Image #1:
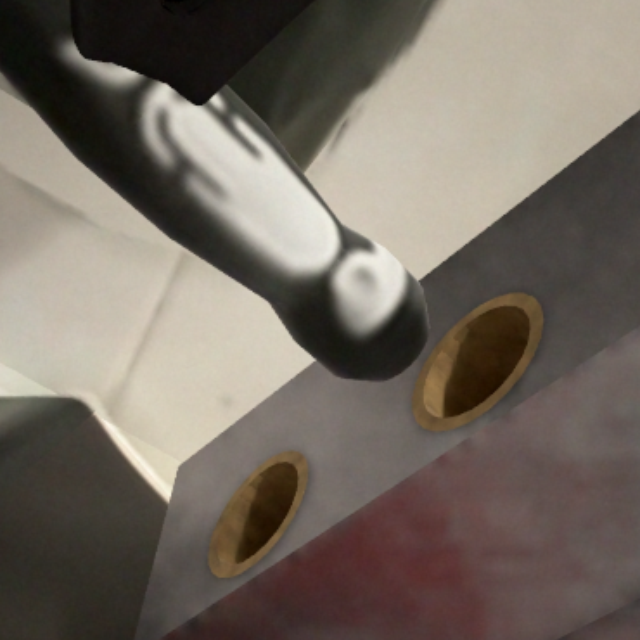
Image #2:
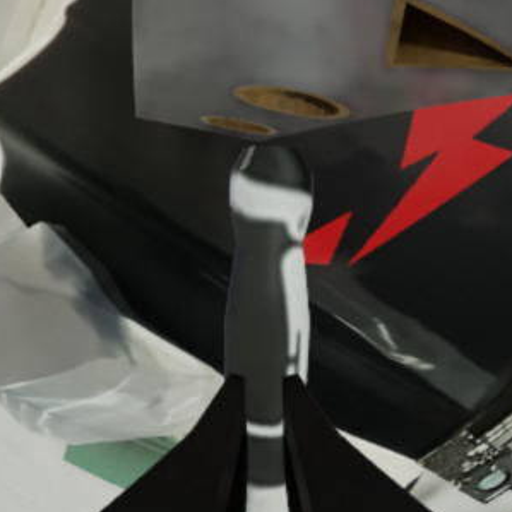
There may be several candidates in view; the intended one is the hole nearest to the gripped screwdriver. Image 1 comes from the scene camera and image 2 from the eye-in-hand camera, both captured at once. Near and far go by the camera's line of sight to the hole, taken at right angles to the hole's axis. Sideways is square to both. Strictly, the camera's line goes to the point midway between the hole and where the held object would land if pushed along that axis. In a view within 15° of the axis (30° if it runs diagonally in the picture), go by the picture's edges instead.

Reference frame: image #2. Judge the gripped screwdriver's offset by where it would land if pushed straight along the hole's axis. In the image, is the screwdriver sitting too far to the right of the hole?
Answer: No
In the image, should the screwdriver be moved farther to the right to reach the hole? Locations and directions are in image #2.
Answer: Yes
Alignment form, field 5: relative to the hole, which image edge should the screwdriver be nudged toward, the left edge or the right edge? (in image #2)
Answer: Right edge
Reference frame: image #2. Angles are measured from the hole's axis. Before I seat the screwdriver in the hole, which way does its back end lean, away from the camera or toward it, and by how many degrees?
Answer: Toward the camera, by 4 degrees.
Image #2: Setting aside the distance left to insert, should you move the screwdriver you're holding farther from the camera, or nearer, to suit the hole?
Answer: Nearer
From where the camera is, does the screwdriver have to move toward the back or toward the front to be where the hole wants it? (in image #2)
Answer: front
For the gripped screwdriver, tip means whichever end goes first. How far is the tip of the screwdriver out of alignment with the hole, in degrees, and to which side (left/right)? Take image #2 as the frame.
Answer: 9 degrees, left
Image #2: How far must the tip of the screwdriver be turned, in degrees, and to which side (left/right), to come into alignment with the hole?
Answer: 9 degrees, right
